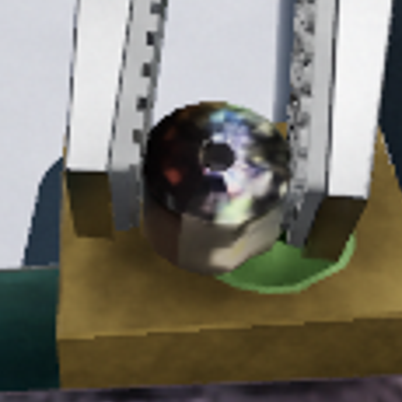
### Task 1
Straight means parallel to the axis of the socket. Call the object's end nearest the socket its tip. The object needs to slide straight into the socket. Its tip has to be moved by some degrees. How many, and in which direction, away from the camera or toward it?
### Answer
15.7 degrees, toward the camera.
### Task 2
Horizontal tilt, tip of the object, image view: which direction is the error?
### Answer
Left
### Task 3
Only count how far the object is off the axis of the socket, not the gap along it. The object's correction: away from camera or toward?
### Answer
Away from the camera.
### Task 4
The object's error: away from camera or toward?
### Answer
Toward the camera.
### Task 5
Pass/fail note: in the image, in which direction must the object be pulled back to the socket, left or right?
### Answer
Right
